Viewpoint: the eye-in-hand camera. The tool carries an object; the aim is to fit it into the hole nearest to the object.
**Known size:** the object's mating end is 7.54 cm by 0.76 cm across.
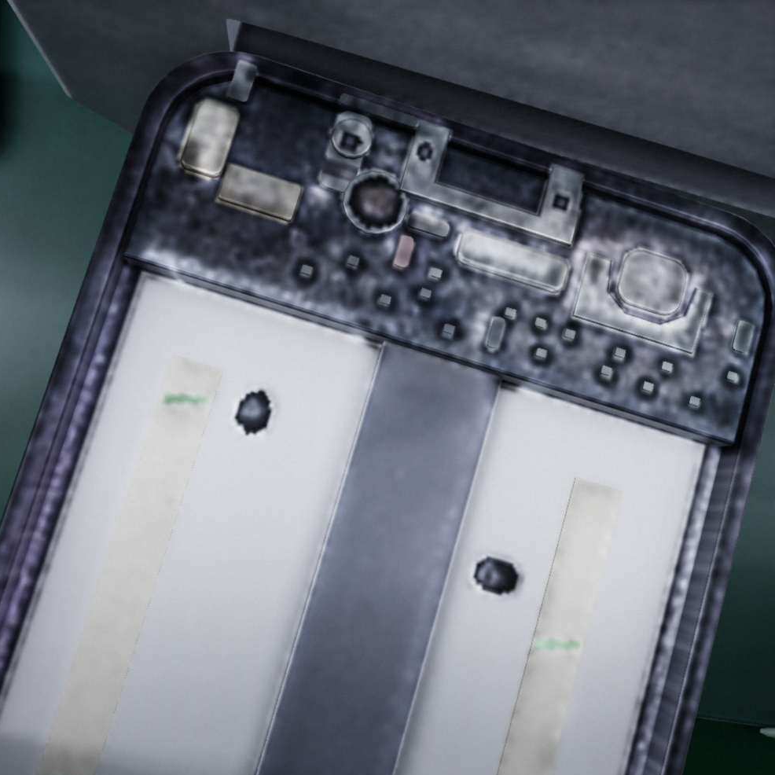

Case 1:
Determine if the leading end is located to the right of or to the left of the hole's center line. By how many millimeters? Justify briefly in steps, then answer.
Leading end at [491, 145], hole at [559, 135]
Gap along the axis ≈ 3.8 mm
Pushed straight in, it lands at [499, 115]
Its miss has a component of 62.9 px left
Scale that way ≈ 8.67 px/mm
Offset = 62.9 / 8.67 = 7.3 mm
Final answer: left, 7.3 mm
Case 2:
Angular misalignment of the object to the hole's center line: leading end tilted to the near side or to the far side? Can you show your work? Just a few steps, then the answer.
Leading end at [491, 145]
50 mm back along its center line: [369, 570]
If it were straight, that would be at [384, 572]
The difference has a component of 3.4 px to the near side
At about 1.11 px/mm, that's 3.4 / 1.11 = 3.1 mm
Its tail end leans asin(3.1 / 50) = 4° that way, so its leading end points to the far side
Final answer: far side
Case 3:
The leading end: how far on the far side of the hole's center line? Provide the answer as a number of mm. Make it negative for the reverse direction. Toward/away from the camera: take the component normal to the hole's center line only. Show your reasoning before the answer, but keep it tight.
Leading end at [491, 145], hole at [559, 135]
Gap along the axis ≈ 3.8 mm
Pushed straight in, it lands at [499, 115]
Its miss has a component of 7.5 px to the near side
Scale that way ≈ 3.48 px/mm
Offset = 7.5 / 3.48 = 2.2 mm
Final answer: -2.2
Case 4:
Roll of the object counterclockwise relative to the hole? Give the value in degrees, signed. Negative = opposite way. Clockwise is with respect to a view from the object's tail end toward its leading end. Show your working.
Across its leading end, its midline runs from [214, 54] to [756, 233]
Matched to the hole, that would run from [214, 53] to [755, 233]
So it's rolled about 0°
Final answer: 0
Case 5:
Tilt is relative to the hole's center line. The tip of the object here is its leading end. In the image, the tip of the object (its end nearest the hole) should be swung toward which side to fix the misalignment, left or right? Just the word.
left
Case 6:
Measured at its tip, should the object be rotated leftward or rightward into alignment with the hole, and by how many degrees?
Leftward, 2°
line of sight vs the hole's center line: 68 deg
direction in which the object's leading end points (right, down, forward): [0.28, -0.95, 0.12]
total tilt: 4 deg
